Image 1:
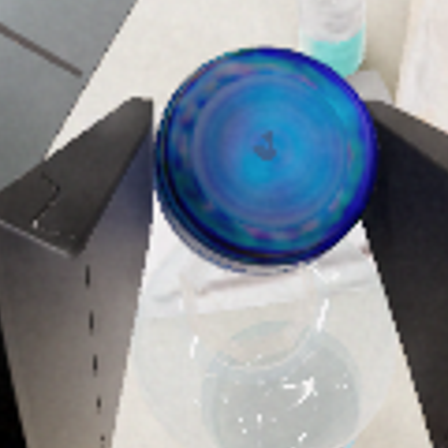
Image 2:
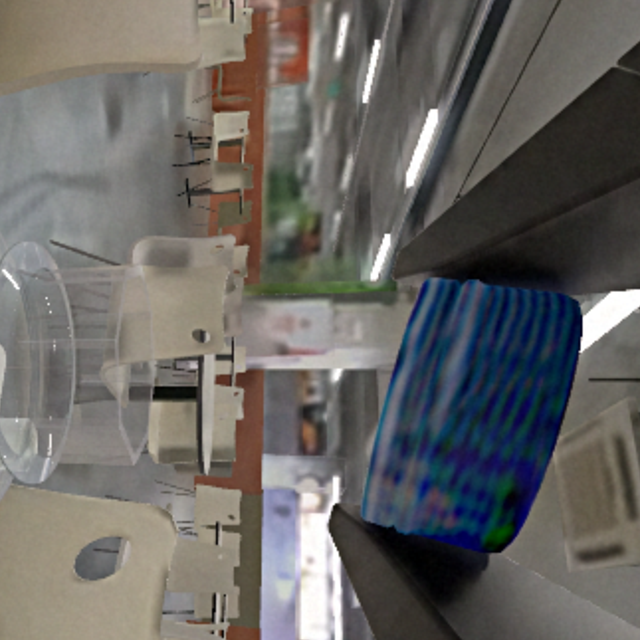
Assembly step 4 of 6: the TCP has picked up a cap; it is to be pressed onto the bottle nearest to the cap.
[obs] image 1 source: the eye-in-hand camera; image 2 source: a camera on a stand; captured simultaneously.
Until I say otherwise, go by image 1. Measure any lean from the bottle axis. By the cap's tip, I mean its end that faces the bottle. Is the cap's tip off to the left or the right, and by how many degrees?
The left, 8°

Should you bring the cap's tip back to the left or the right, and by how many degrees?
The right, 8°

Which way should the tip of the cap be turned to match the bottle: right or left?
Right

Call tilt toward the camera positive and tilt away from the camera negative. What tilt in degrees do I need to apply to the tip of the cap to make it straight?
+17°

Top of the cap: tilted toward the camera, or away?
Toward

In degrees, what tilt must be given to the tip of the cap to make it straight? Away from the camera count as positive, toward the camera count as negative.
-17°

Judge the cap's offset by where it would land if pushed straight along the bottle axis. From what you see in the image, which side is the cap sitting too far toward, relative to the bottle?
The right

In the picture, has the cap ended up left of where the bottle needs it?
No

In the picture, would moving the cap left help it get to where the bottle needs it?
Yes

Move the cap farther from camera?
No

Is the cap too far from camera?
Yes

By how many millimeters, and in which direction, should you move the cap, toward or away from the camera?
5.9 mm toward the camera
